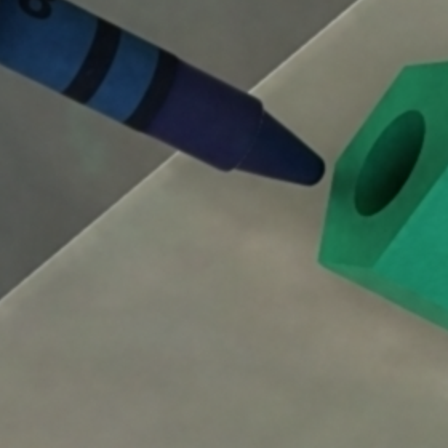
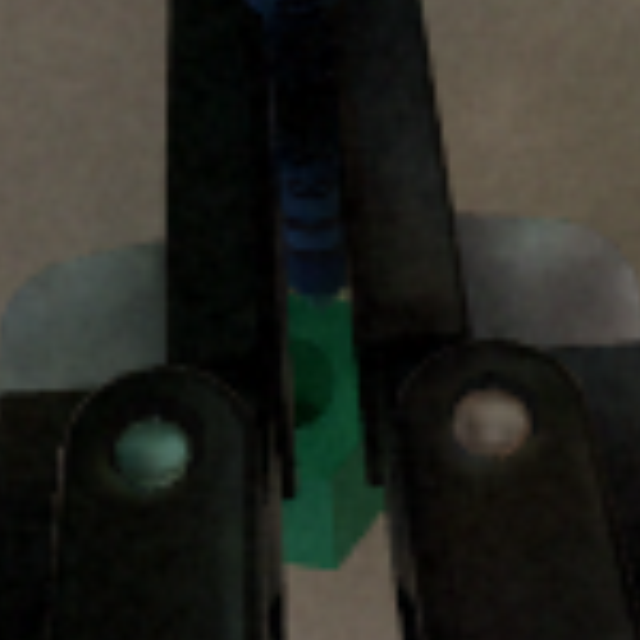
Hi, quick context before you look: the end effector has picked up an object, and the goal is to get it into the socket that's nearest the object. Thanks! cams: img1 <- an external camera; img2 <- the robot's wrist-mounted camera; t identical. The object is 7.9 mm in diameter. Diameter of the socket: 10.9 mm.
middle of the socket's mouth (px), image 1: (389, 162)
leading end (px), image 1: (321, 175)
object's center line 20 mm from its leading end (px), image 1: (141, 86)
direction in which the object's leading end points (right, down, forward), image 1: [0.86, 0.40, 0.32]
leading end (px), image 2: (321, 301)
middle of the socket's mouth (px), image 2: (285, 382)
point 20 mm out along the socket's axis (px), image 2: (275, 313)
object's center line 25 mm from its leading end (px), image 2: (312, 193)
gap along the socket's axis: 1.8 mm
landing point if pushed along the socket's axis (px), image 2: (322, 307)
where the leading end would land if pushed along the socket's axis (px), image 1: (336, 183)
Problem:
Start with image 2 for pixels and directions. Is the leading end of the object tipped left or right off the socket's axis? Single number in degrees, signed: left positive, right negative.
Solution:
0
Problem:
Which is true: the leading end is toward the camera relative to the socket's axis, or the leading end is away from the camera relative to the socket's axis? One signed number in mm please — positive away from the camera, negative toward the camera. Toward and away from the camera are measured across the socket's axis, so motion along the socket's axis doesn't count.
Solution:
8.4
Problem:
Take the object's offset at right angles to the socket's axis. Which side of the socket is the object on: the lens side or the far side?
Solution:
the far side
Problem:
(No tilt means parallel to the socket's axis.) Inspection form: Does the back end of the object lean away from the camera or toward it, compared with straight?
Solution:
The back end leans 2° away from the camera.
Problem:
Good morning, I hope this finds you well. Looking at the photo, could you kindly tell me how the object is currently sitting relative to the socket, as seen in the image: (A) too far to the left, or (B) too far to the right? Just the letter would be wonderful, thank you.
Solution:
B
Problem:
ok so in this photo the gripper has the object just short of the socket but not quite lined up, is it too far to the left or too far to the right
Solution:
too far to the right
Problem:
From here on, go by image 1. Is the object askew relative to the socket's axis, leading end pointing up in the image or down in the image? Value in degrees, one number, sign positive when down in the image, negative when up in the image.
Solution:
-1
